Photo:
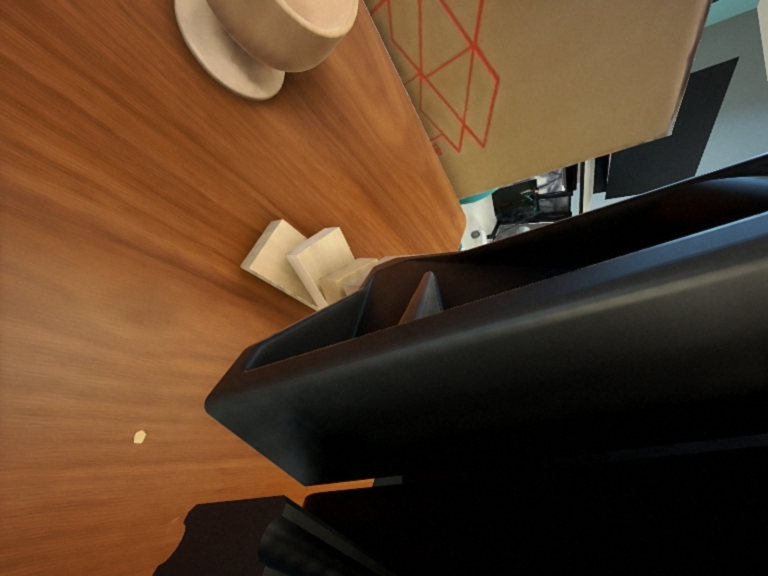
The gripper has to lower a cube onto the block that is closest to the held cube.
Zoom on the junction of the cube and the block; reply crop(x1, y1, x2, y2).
crop(300, 240, 420, 360)
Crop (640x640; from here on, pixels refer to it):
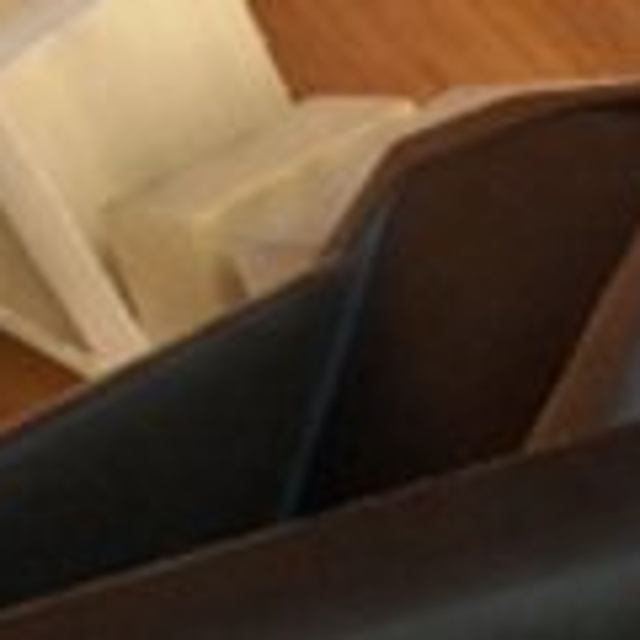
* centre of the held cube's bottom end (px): [406, 298]
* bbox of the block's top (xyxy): [188, 95, 480, 498]
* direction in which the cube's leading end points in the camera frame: [-0.64, -0.08, 0.76]
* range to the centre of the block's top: 12.2 cm
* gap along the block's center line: 7 mm
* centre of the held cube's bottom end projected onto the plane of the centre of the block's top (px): [355, 288]
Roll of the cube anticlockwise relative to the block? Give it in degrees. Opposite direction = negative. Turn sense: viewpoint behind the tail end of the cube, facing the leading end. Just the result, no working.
5.3
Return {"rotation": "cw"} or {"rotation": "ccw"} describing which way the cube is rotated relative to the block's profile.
{"rotation": "ccw"}
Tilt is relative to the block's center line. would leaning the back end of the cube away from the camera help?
yes
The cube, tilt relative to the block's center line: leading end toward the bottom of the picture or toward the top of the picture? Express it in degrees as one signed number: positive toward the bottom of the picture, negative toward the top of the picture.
0.8
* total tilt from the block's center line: 7.5 degrees
